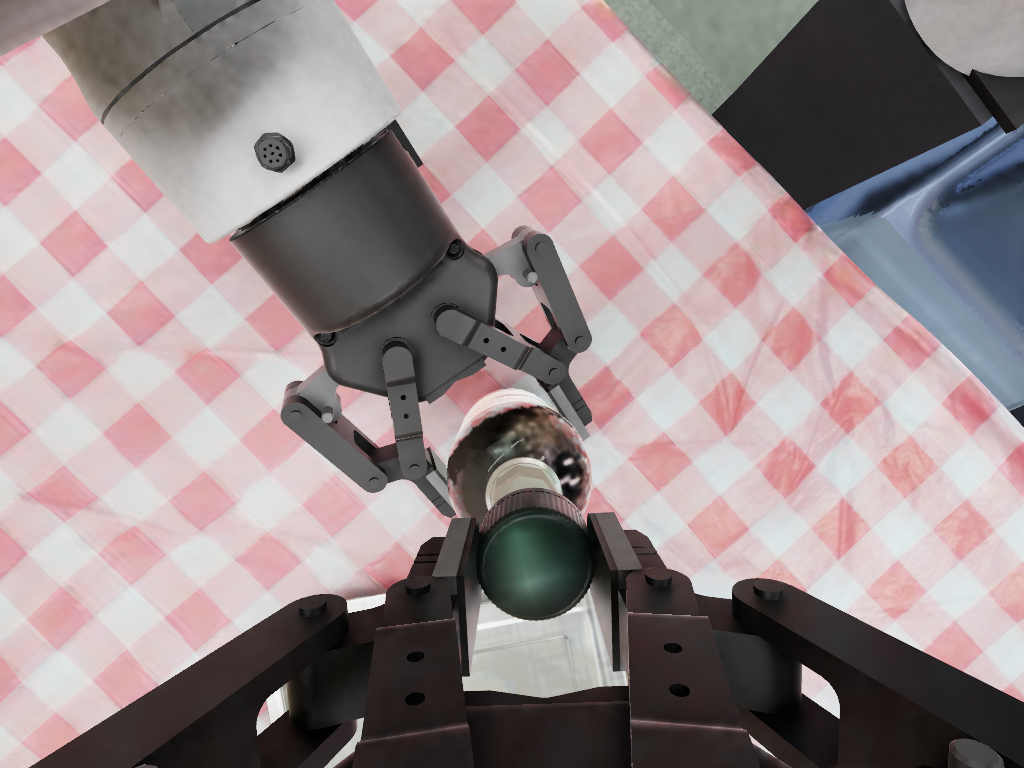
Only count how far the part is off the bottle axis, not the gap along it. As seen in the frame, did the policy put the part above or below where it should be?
Above

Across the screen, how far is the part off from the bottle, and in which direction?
0.8 mm to the left

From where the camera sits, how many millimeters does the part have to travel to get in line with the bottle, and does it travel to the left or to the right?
0.8 mm, to the right

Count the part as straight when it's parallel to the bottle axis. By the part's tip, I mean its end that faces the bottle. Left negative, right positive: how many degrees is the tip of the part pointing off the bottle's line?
3°

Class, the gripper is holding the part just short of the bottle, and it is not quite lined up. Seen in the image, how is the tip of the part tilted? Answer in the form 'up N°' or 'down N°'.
up 4°

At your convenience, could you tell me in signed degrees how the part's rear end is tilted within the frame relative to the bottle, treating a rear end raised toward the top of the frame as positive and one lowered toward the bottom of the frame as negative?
-4°

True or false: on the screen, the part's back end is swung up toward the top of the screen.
False
